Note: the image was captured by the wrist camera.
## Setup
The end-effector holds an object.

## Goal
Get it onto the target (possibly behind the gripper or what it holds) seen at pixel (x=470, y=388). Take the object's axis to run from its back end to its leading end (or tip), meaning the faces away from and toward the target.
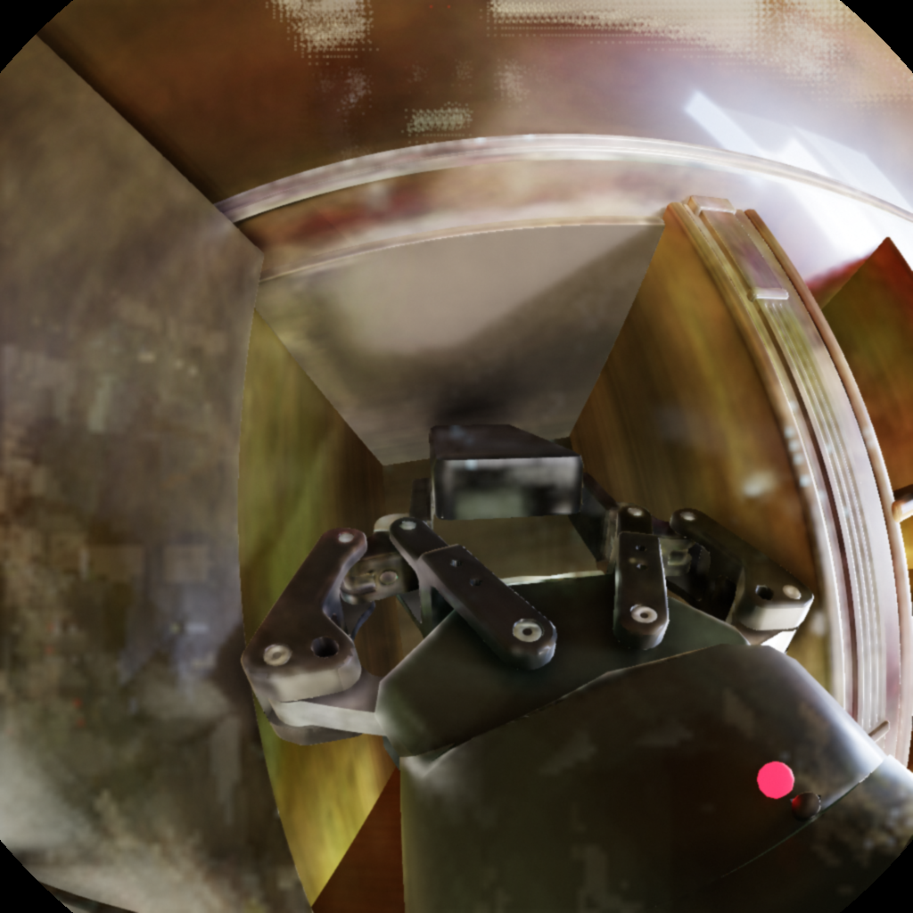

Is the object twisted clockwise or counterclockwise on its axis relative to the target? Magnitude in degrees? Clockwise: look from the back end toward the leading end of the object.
7° clockwise

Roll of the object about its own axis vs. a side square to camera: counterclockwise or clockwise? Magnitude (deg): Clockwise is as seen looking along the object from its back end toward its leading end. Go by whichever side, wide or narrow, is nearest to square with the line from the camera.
9° clockwise

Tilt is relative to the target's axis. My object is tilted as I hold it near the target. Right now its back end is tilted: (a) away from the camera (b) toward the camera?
a

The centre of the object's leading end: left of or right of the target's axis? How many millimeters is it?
4.2 mm right

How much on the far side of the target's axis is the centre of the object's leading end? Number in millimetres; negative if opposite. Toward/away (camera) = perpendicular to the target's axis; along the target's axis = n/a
-13.6

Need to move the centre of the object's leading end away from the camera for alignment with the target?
Yes

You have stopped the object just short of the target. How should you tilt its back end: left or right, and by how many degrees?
Right, 9°
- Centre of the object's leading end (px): (486, 434)
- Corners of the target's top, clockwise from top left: (236, 287), (667, 224), (569, 437), (382, 466)
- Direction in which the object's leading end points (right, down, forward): [-0.01, -0.99, -0.16]
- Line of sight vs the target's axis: 63°
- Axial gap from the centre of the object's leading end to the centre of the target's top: 35.1 mm
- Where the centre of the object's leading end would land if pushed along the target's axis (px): (475, 375)
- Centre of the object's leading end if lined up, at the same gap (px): (479, 444)
